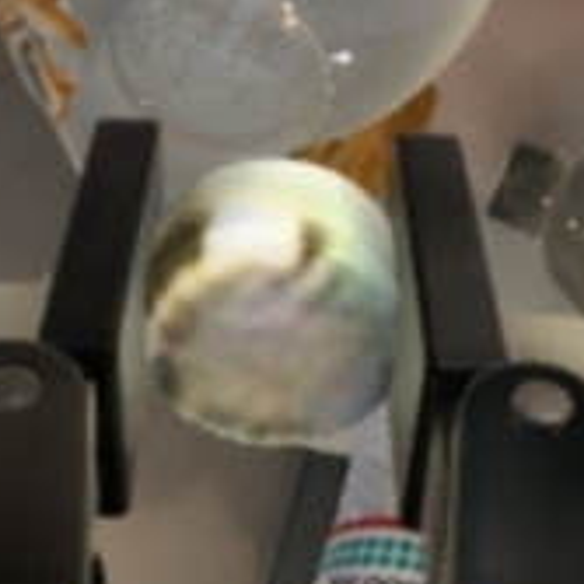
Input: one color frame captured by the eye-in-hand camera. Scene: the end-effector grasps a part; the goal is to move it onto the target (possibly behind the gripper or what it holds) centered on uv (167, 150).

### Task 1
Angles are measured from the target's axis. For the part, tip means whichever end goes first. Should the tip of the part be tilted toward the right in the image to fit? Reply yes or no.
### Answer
yes
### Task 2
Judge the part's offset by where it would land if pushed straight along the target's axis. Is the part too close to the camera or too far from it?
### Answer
Too far
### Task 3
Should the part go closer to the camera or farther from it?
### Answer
Closer
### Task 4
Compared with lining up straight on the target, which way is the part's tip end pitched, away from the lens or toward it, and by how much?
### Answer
Away from the lens, 23°
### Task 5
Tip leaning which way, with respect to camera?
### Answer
Away from the camera.
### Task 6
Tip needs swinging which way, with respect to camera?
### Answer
Toward the camera.
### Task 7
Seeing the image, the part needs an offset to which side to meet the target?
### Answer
The left
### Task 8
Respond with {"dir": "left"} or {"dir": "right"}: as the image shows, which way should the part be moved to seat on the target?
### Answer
{"dir": "left"}
